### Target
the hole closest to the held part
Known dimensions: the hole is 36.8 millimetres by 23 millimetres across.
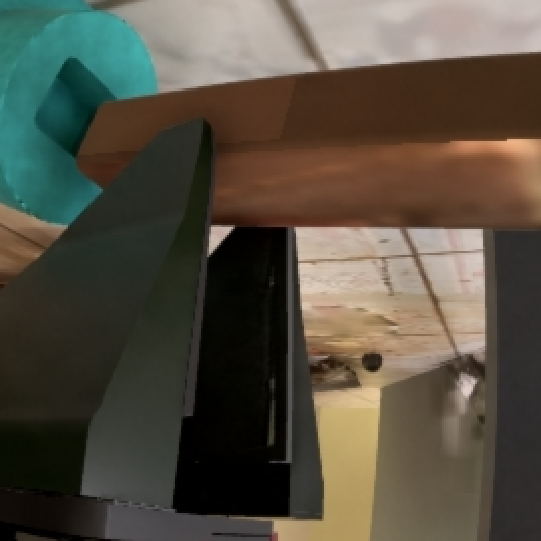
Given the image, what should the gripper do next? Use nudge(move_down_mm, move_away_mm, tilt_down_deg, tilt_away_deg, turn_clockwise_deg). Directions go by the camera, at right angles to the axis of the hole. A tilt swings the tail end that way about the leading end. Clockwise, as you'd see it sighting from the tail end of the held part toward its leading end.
nudge(-10.3, -4.7, 13, 2, -4)
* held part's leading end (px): [127, 165]
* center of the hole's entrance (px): [88, 120]
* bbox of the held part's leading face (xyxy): [72, 97, 172, 229]
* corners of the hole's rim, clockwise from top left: [70, 52], [137, 118], [105, 181], [30, 122]
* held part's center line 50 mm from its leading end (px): [284, 158]
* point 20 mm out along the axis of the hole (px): [138, 130]
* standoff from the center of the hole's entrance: 15 mm
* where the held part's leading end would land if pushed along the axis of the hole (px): [91, 156]
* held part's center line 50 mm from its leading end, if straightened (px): [280, 207]
